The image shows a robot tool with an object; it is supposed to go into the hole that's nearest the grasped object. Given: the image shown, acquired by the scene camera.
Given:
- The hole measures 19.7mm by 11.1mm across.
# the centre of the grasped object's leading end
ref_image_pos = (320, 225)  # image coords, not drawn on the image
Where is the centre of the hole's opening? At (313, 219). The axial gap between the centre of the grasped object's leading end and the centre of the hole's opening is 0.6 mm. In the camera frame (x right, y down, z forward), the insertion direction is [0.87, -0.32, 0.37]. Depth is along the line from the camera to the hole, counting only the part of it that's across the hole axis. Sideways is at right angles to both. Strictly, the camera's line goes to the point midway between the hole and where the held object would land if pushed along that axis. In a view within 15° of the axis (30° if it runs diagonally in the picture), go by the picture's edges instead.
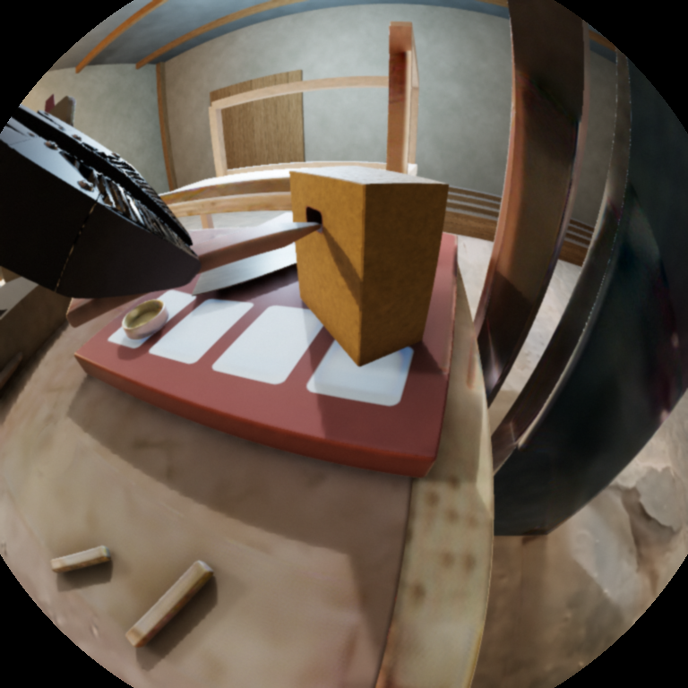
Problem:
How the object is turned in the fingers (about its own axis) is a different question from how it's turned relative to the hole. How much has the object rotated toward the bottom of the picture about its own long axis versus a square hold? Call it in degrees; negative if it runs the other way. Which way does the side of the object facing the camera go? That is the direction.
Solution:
-4.2

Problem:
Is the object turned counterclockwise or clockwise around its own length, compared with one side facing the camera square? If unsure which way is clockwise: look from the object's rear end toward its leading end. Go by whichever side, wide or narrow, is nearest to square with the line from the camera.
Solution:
clockwise

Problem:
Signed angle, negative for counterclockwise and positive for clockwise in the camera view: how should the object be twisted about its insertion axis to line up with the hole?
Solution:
-5.5°

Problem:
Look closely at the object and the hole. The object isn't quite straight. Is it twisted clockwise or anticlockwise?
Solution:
clockwise

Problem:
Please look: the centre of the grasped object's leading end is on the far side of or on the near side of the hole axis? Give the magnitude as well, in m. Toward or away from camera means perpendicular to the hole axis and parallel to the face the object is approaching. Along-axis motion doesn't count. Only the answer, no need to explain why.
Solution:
near side, 0.0082 m

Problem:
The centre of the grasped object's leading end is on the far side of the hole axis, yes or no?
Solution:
no

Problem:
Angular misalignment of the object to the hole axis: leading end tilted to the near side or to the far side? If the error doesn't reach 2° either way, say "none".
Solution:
far side

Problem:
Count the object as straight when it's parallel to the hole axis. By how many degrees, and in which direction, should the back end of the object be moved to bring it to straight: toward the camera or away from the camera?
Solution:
4.8°, away from the camera
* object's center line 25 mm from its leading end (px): (271, 236)
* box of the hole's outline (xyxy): [306, 206, 322, 232]
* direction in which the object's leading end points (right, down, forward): [0.83, -0.37, 0.42]
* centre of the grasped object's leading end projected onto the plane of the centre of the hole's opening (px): (321, 224)
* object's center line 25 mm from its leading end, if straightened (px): (270, 235)
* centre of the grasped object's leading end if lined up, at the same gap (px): (312, 219)
